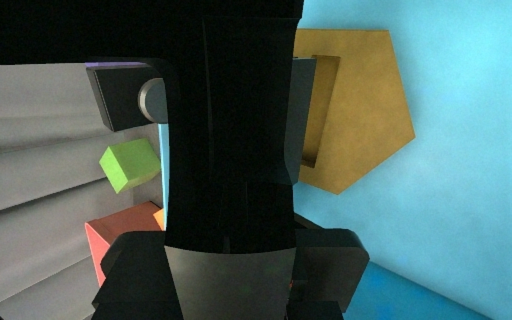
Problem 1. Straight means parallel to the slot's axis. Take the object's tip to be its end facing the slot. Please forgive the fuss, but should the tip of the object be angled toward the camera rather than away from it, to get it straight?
No
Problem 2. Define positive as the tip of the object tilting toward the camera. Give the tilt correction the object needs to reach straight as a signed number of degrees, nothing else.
-12
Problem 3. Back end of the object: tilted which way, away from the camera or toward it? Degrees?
Away from the camera, 12°
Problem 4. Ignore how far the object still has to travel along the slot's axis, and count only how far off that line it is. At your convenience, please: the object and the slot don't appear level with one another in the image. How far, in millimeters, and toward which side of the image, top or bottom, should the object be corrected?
Toward the top, 2 mm
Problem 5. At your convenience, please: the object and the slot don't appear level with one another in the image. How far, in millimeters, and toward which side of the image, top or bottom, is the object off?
Toward the bottom, 2 mm
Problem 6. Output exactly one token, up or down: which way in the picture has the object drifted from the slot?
down
